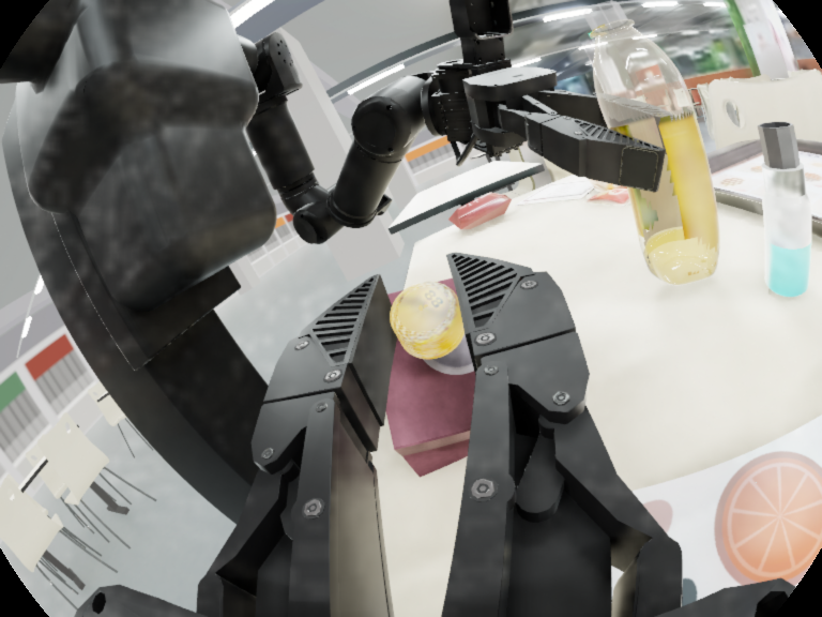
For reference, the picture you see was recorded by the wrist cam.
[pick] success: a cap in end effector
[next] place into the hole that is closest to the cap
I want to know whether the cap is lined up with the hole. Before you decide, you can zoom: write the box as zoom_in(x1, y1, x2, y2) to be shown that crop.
zoom_in(330, 220, 540, 430)
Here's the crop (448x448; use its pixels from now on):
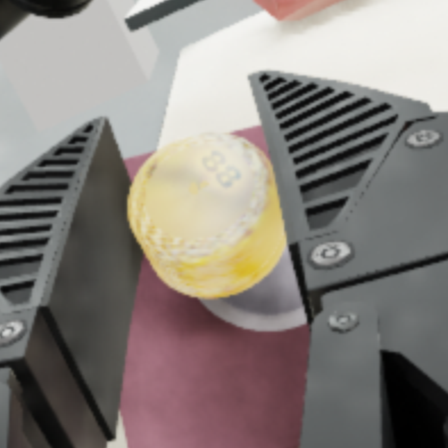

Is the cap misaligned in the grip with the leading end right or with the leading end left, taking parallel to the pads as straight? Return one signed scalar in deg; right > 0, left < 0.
-1

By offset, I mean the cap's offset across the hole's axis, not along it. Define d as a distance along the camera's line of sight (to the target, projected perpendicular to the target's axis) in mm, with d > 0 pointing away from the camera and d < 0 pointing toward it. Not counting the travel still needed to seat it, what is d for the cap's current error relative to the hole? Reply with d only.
-4.1

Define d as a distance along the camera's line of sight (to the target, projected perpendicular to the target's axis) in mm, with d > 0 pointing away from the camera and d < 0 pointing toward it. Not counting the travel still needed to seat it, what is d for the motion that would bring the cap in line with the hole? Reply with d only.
4.1

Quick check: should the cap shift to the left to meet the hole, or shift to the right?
It should shift to the right.

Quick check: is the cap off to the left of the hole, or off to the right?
It's off to the left.

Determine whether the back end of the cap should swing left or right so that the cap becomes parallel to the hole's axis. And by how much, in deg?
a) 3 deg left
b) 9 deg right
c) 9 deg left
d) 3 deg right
b
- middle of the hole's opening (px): (268, 249)
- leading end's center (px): (217, 233)
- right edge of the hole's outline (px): (337, 246)
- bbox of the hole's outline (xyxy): [198, 190, 337, 314]
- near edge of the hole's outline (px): (271, 315)
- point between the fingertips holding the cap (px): (195, 155)
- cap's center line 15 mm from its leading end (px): (200, 194)
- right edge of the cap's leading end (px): (289, 223)
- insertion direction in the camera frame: [0.11, 0.53, 0.84]
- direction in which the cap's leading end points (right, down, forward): [0.27, 0.55, 0.79]
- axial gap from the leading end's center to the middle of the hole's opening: 16.9 mm
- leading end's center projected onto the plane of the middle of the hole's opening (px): (221, 267)
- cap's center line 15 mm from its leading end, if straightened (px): (213, 196)
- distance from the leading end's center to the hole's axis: 11.9 mm
